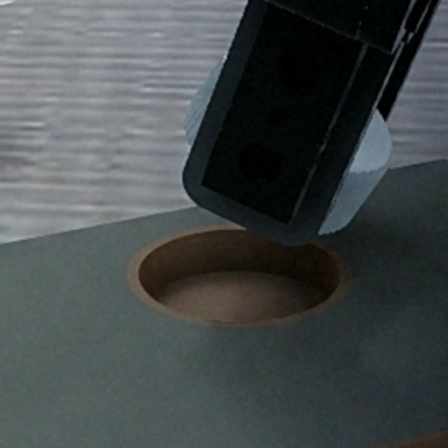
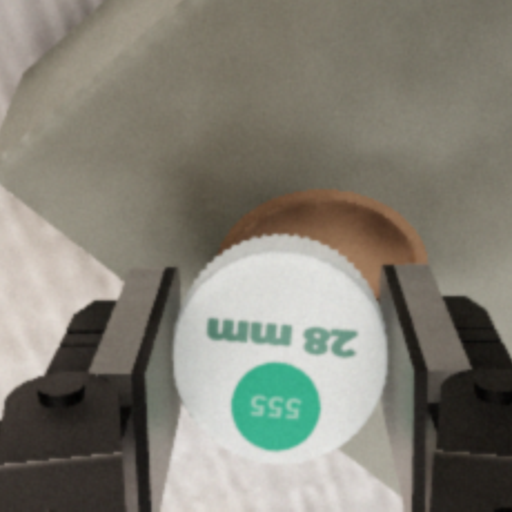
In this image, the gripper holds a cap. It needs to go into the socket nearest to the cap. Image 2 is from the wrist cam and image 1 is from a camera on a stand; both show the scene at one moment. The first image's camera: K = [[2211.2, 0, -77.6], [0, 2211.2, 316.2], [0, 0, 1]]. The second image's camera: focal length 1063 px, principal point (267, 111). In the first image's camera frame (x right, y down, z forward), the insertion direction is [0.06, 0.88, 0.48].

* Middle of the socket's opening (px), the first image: (238, 273)
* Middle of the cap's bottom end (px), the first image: (268, 163)
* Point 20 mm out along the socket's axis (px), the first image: (240, 158)
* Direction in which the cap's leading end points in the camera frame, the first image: [-0.44, 0.66, 0.61]
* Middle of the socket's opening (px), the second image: (321, 276)
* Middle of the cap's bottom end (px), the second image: (280, 335)
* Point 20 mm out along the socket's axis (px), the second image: (325, 365)
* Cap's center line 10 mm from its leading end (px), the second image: (280, 350)
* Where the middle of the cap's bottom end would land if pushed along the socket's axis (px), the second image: (280, 264)
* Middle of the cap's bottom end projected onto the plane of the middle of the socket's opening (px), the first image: (266, 257)
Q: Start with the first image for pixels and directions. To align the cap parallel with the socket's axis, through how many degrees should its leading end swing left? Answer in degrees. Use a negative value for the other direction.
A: -30.7
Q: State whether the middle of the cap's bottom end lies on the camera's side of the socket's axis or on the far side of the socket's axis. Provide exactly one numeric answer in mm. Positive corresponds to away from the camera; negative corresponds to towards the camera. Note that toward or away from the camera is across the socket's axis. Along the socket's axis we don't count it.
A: 6
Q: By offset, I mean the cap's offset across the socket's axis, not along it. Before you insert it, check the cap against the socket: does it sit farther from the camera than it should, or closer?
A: Farther
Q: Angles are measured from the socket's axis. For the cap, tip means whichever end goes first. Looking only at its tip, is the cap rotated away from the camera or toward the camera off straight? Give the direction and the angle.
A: Away from the camera, 10.5°
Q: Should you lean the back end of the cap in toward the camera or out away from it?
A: away
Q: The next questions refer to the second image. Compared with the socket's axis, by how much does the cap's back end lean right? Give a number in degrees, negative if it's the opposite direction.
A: 0.8
